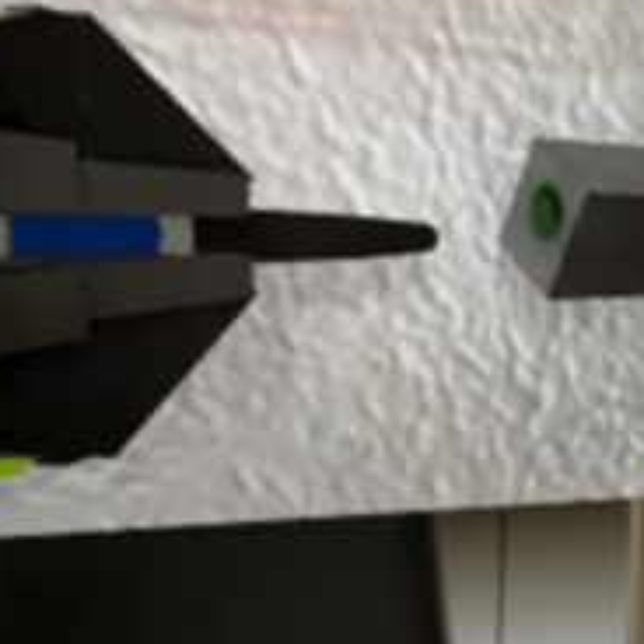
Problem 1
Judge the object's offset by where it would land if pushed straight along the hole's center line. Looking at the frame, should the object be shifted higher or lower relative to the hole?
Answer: Higher
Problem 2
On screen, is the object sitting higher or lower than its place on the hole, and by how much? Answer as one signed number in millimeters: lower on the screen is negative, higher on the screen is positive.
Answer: -5 mm
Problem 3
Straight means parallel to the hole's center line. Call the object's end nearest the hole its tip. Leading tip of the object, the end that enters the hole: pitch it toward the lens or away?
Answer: Away
